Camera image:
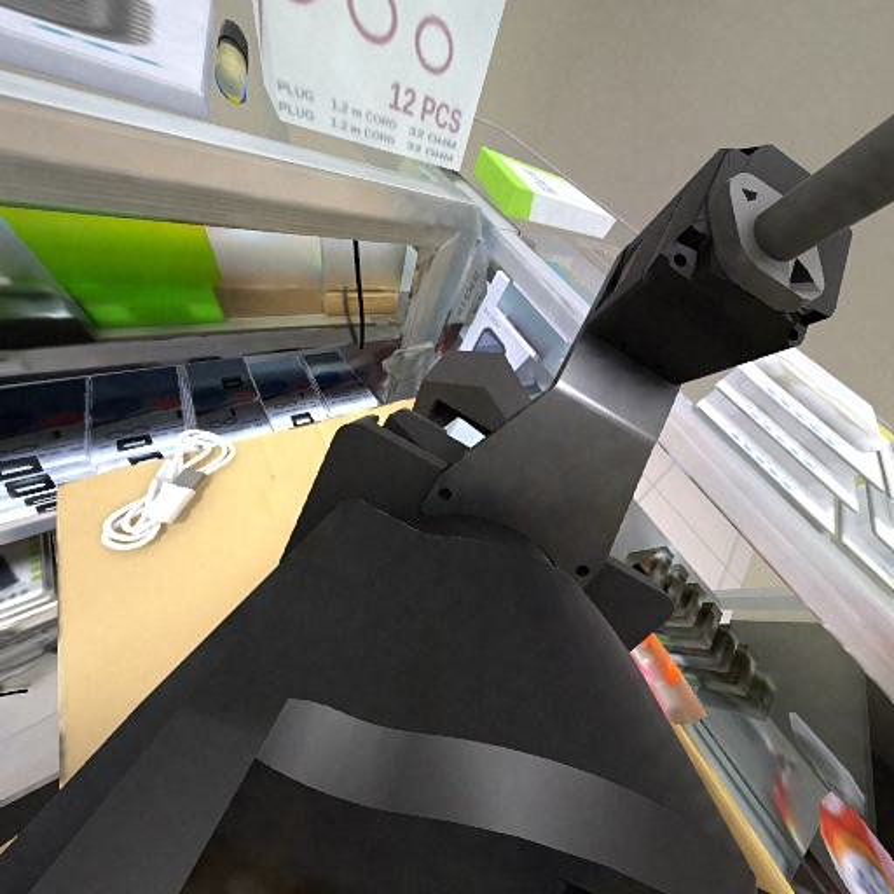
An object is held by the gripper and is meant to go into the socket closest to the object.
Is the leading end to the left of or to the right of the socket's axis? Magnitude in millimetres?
right, 15 mm
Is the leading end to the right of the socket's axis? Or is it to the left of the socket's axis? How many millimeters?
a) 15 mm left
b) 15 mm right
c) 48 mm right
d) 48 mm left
b
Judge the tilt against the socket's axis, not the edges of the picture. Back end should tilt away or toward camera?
toward
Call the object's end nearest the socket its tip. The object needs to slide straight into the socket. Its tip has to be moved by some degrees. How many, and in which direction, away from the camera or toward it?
10 degrees, away from the camera.
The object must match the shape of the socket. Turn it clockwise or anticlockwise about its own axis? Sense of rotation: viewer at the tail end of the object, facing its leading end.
anticlockwise
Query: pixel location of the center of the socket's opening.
(459, 427)
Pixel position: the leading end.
(475, 438)
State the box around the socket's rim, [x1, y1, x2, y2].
[424, 397, 497, 454]
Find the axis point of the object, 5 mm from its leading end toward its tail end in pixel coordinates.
(473, 444)
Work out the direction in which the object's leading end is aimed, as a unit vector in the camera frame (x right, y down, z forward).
[0.42, -0.79, 0.45]
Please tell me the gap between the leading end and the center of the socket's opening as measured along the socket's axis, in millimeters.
5 mm
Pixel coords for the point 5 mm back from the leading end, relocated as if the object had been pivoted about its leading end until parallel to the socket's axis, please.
(473, 443)
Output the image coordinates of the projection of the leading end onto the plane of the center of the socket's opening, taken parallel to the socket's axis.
(477, 434)
